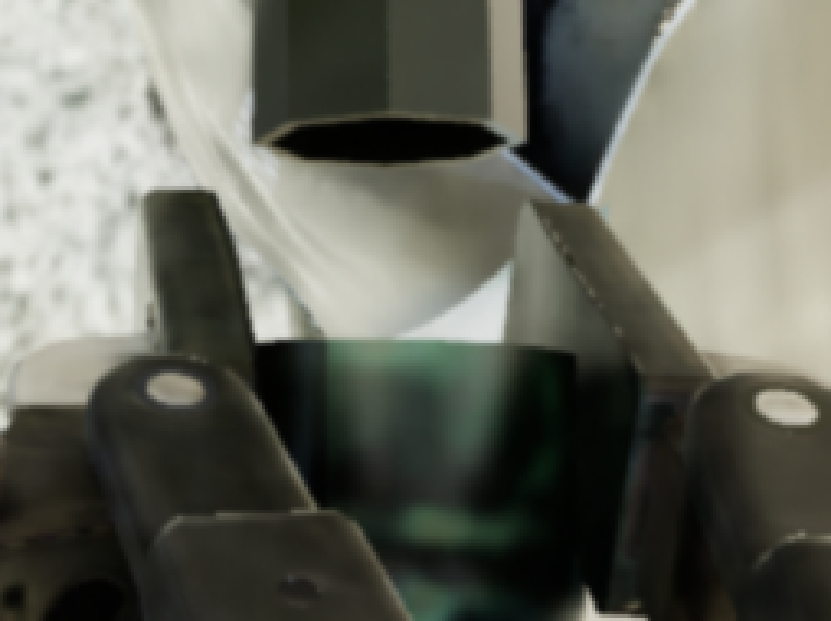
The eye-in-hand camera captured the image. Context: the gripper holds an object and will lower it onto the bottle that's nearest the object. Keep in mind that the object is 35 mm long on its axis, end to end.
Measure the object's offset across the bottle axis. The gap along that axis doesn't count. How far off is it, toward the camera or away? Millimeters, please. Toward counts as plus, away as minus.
+10.8 mm

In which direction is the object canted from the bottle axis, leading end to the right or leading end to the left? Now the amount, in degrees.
0 degrees

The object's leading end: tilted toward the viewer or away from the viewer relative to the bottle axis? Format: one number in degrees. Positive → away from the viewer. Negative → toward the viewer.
0

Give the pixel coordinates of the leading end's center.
(392, 354)

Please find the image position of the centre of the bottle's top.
(387, 142)

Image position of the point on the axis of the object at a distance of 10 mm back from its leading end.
(393, 472)

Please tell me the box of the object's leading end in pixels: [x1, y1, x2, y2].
[214, 337, 577, 369]

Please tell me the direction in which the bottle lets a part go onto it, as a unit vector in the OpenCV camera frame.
[0.03, -0.98, 0.22]

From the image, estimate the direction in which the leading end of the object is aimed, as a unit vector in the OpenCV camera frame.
[0.03, -0.98, 0.21]

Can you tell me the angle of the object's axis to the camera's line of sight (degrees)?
85

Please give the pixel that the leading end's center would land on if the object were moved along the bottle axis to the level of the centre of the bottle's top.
(388, 117)
